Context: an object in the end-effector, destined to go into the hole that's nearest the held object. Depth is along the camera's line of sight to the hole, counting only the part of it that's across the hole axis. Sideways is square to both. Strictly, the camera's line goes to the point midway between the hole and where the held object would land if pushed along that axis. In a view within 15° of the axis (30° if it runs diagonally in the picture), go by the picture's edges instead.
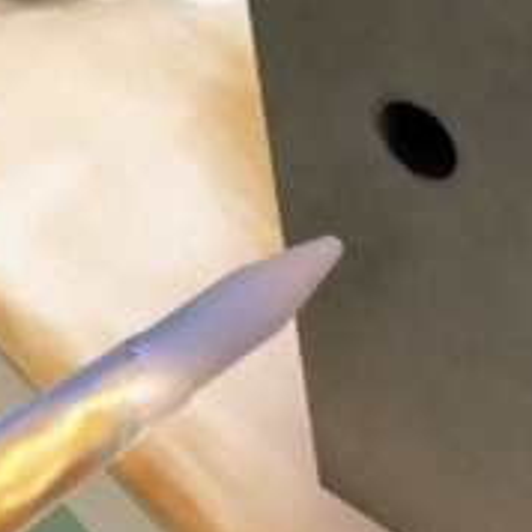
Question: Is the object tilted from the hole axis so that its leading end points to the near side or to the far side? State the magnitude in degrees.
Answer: near side, 1.0°
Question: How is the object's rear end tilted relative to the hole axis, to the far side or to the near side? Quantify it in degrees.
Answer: far side, 1.0°
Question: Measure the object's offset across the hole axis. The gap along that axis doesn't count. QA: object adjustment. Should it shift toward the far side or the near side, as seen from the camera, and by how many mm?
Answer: Near side, 3.4 mm
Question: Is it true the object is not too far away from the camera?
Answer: No
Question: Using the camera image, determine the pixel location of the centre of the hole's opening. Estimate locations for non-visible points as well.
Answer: [417, 140]
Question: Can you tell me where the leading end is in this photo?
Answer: [335, 244]
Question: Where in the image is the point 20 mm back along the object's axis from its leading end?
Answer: [175, 357]
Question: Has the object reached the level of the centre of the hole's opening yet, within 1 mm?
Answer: no
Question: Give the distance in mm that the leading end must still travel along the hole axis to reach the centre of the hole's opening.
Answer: 12.1 mm
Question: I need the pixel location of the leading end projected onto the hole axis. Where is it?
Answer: [328, 204]
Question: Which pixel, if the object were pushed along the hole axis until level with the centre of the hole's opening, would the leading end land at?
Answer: [422, 180]
